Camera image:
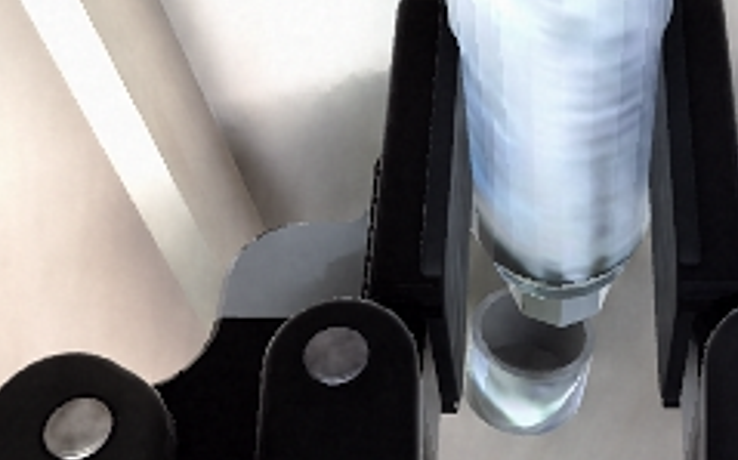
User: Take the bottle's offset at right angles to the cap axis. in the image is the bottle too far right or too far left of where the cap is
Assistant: too far right
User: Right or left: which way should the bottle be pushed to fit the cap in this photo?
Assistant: It should be pushed to the left.
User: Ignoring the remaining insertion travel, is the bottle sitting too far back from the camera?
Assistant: No.
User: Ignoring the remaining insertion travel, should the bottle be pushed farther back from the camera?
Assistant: Yes.
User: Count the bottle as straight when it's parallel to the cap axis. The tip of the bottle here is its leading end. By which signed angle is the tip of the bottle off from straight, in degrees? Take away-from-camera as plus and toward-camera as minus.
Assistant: +13°
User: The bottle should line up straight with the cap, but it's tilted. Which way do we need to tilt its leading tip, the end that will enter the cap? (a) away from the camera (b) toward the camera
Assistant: b
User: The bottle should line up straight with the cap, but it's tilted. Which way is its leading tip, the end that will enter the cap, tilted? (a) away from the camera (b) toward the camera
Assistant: a
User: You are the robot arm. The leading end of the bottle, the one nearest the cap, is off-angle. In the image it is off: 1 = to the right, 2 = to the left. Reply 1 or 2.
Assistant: 1
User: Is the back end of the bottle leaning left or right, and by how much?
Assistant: Left, 7°
